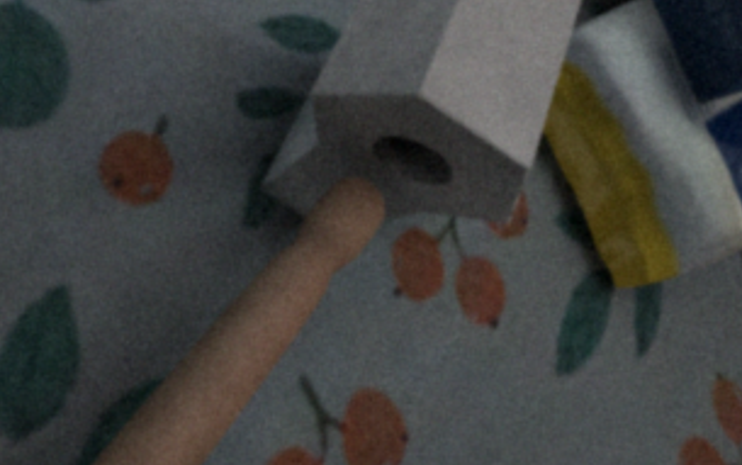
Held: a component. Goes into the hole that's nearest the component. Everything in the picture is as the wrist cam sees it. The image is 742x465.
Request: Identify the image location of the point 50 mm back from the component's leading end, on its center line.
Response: [231, 360]
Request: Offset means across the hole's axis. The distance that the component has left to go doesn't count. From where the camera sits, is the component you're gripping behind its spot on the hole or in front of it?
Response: Behind
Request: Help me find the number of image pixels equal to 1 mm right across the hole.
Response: 4.5
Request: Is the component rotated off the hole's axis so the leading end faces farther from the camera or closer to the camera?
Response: Closer
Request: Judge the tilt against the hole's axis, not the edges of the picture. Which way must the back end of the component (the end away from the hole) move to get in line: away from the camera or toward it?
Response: Toward it
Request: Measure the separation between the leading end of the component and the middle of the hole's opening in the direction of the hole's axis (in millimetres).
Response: 3.9 mm
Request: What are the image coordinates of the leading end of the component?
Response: [372, 185]
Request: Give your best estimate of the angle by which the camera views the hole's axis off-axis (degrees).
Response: 64 degrees
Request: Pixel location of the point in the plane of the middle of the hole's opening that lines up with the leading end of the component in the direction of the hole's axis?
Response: [377, 171]
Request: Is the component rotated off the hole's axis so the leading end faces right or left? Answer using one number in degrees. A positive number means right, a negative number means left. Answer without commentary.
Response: 14
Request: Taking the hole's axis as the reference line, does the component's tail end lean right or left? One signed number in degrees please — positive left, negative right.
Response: 14
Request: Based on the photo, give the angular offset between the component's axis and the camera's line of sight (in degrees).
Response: 70 degrees
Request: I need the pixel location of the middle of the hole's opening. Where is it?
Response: [411, 160]
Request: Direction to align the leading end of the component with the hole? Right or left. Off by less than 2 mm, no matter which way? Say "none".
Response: Right
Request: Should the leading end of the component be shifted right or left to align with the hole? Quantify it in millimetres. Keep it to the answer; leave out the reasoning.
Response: Right, 6.3 mm
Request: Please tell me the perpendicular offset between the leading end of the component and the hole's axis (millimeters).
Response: 13.9 mm
